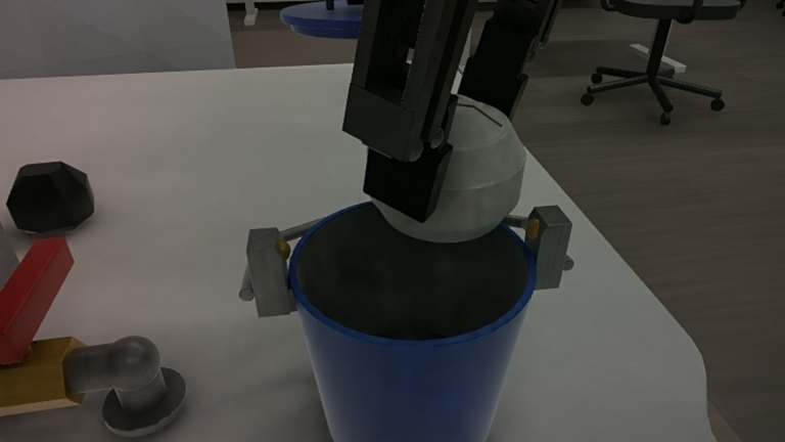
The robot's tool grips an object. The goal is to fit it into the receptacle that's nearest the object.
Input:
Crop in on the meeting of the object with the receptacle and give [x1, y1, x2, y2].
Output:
[210, 32, 620, 442]
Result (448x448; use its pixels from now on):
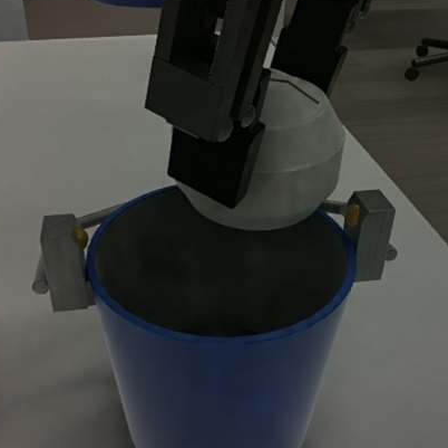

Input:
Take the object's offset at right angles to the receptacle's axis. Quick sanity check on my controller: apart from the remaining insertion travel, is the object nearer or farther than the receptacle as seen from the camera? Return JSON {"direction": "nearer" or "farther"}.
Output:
{"direction": "farther"}

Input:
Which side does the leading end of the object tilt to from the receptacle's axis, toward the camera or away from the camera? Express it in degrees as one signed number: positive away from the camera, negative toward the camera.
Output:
3

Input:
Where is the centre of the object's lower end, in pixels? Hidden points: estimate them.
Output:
(253, 192)

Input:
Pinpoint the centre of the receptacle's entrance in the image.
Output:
(220, 246)

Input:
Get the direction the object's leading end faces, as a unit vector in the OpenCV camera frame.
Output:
[0.00, 0.81, 0.58]

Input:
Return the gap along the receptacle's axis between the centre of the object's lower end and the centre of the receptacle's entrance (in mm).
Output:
1

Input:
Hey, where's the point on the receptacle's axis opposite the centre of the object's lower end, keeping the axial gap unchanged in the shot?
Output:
(220, 241)

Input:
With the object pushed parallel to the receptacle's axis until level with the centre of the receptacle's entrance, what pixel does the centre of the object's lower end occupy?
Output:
(253, 196)

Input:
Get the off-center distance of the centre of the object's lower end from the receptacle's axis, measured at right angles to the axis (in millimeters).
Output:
26
